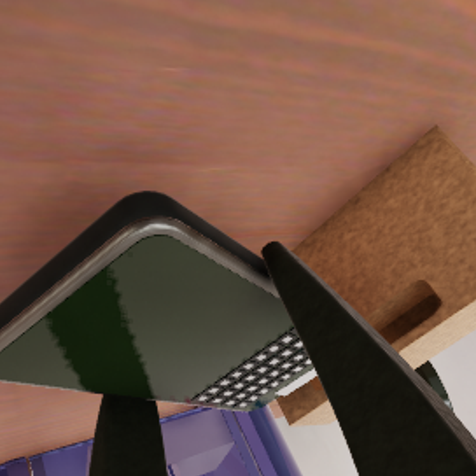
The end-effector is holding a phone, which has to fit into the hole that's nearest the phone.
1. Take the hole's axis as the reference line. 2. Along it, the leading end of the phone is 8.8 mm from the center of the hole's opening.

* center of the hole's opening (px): [367, 338]
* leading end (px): [304, 368]
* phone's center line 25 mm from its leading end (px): [265, 357]
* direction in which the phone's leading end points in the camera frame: [0.58, 0.21, 0.78]
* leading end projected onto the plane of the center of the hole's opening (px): [314, 370]
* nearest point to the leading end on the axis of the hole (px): [359, 334]
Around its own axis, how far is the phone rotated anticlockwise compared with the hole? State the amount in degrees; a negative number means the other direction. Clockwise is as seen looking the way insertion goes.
-3
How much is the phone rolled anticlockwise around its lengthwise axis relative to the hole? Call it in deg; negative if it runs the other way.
-3
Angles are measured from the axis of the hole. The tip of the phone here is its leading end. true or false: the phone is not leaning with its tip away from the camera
true
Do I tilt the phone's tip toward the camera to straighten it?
No.
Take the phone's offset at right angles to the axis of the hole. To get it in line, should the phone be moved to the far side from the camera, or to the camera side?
To the camera side, 18.4 mm.
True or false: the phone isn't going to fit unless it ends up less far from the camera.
True
